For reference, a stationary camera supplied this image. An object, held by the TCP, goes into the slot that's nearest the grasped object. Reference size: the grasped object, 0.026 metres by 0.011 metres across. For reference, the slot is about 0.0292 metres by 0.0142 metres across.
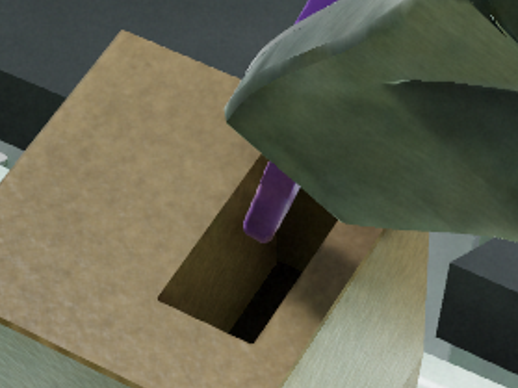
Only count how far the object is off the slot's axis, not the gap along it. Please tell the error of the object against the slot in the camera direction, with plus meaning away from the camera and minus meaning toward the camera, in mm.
+8.2 mm
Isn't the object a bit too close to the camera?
No
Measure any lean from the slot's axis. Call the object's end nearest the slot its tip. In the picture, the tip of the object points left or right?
left
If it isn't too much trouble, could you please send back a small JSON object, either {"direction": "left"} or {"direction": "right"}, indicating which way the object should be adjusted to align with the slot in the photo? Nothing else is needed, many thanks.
{"direction": "left"}
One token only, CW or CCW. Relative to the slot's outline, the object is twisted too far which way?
CCW
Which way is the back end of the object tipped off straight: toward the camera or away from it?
The back end is tipped toward the camera.
